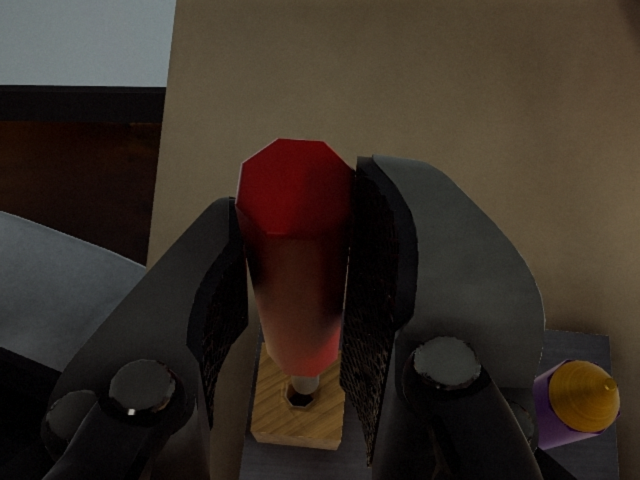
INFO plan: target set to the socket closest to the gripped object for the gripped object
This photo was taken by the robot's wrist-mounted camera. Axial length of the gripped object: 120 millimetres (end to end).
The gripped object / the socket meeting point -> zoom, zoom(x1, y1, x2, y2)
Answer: zoom(240, 340, 340, 440)
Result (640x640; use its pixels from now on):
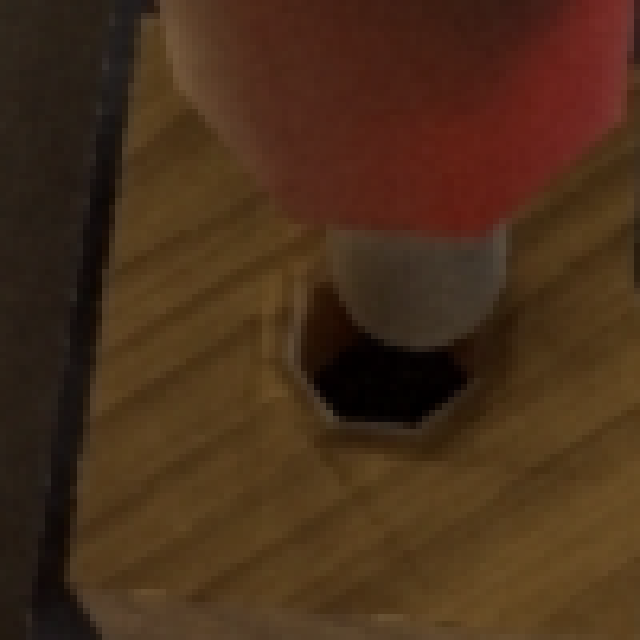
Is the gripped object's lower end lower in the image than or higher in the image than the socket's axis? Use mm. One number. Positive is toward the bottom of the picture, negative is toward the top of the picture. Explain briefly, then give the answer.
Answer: Bottom at (419, 265), socket at (387, 320)
Gap along the axis ≈ 14.9 mm
Pushed straight in, it lands at (420, 318)
Its miss has a component of 1.9 px toward the top of the picture
Scale that way ≈ 19.3 px/mm
Offset = 1.9 / 19.3 = 0.1 mm
=> -0.1
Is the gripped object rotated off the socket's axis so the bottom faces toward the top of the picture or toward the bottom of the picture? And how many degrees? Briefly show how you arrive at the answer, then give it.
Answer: Bottom at (419, 265)
30 mm back along its center line: (411, 90)
If it were straight, that would be at (417, 135)
The difference has a component of 45.0 px toward the top of the picture
At about 23.23 px/mm, that's 45.0 / 23.23 = 1.9 mm
Its upper end leans asin(1.9 / 30) = 4° that way, so its bottom points toward the bottom of the picture
=> 4° down
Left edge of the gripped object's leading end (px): (333, 265)
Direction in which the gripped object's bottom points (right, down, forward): [-0.01, 0.44, 0.90]
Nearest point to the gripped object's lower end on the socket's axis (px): (383, 267)
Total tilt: 4°
